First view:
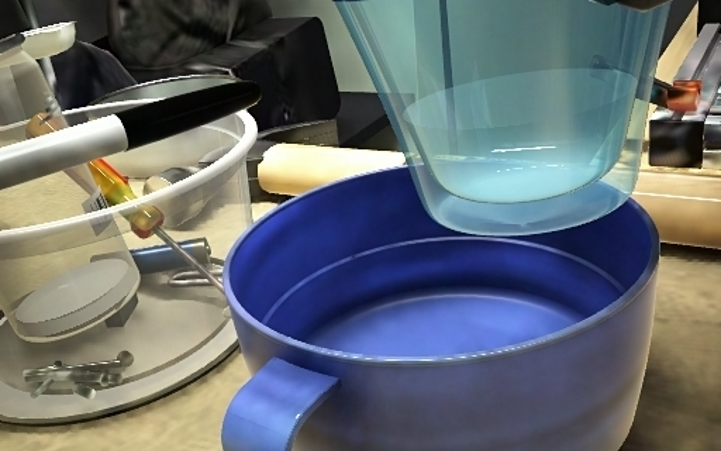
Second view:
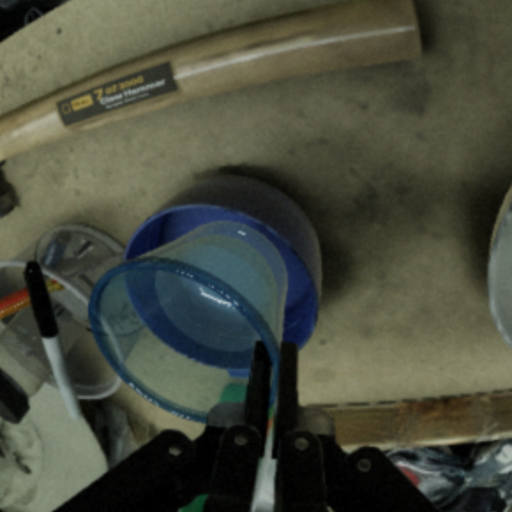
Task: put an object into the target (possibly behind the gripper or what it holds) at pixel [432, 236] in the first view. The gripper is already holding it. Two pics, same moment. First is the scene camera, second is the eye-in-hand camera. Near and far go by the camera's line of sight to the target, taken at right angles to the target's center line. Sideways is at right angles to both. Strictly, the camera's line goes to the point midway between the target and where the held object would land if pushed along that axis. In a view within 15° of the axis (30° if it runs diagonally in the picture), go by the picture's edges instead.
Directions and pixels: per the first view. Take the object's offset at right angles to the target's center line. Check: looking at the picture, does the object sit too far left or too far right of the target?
Too far right

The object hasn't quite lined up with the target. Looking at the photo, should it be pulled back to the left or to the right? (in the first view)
It should be pulled back to the left.

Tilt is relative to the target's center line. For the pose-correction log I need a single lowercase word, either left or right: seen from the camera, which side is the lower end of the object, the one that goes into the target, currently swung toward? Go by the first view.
right

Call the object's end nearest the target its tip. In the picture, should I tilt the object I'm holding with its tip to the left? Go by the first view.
Yes

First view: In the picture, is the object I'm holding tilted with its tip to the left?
No

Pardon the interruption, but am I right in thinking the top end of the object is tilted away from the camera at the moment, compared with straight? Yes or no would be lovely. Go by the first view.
Yes

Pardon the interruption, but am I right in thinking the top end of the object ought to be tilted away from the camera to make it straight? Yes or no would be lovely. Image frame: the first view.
No

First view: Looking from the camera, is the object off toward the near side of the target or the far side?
Far side

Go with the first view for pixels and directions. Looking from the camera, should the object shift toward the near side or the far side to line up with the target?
Near side
